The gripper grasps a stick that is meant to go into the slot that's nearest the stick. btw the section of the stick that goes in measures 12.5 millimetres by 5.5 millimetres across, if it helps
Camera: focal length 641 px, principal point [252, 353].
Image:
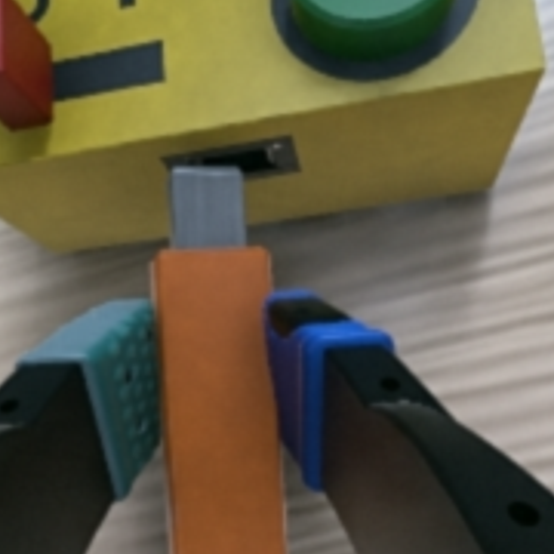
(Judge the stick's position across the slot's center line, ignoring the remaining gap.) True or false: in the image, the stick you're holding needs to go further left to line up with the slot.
False

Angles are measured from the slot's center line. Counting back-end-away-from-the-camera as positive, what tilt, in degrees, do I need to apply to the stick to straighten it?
-13 degrees

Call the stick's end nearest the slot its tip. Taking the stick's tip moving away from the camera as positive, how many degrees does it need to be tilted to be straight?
13°

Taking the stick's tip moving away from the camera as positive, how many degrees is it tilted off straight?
-13°

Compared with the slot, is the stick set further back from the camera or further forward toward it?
Further forward

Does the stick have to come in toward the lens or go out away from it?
out
